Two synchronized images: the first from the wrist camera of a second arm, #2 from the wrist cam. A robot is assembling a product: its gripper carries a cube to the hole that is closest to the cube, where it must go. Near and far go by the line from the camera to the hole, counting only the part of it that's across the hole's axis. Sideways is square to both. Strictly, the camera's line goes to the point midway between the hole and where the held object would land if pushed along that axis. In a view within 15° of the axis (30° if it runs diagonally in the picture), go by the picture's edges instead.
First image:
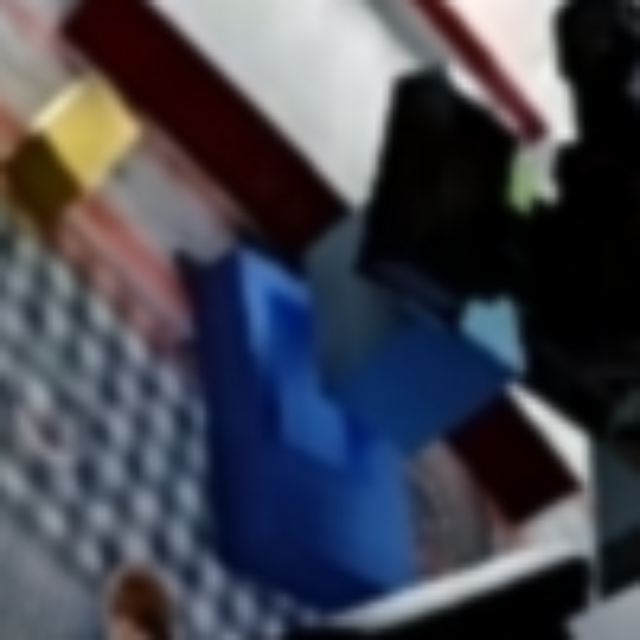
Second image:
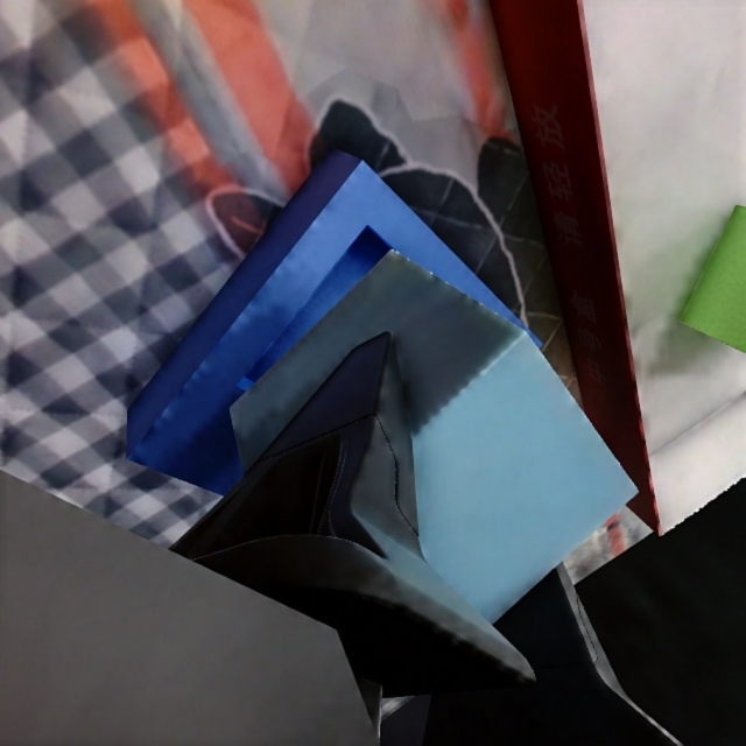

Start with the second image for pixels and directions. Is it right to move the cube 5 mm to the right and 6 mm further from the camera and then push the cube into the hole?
Not yet. Tilt the cube's back end 4 degrees further from the camera, pivoting on its leading end. Twist it 7 degrees anticlockwise, as seen from its back end. Then make that move, and slide it straight in.
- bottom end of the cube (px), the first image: (358, 356)
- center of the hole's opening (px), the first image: (320, 384)
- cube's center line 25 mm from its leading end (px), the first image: (404, 320)
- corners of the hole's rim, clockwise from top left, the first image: (262, 282), (351, 335), (374, 488), (285, 439)
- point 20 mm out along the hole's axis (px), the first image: (358, 360)
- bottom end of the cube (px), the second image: (376, 391)
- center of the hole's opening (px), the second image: (369, 356)
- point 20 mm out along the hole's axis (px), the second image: (393, 386)
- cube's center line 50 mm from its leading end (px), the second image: (457, 499)
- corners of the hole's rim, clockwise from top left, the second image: (367, 223), (484, 331), (371, 458), (236, 385)
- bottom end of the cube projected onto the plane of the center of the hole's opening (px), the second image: (348, 353)
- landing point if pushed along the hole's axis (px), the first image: (311, 387)
